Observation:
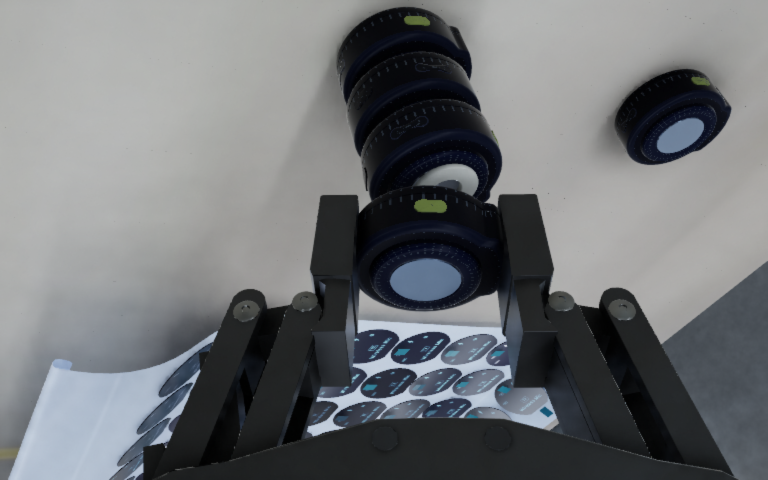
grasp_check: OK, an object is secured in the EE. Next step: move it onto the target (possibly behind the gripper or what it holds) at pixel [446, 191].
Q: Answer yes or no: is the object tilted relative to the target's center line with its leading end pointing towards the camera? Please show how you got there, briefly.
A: Leading end at (428, 232)
10 mm back along its center line: (430, 272)
If it were straight, that would be at (442, 272)
The difference has a component of 2.9 px towards the camera
At about 2.63 px/mm, that's 2.9 / 2.63 = 1.1 mm
Its tail end leans asin(1.1 / 10) = 6° that way, so its leading end points away from the camera
Answer: no

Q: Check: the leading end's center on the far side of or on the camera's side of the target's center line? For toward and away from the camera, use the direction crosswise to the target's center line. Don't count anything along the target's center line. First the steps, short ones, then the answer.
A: Leading end at (428, 232), target at (446, 191)
Gap along the axis ≈ 7.5 mm
Pushed straight on, it lands at (418, 204)
Its miss has a component of 2.6 px away from the camera
Scale that way ≈ 2.84 px/mm
Offset = 2.6 / 2.84 = 0.9 mm
Answer: far side

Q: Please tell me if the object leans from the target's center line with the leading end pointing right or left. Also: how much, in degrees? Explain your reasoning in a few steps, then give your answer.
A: Leading end at (428, 232)
10 mm back along its center line: (430, 272)
If it were straight, that would be at (442, 272)
The difference has a component of 11.3 px left
At about 5.1 px/mm, that's 11.3 / 5.1 = 2.2 mm
Its tail end leans asin(2.2 / 10) = 13° that way, so its leading end points right
Answer: right, 13 degrees
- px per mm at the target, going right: 4.8
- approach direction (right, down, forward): [-0.23, -0.79, 0.57]
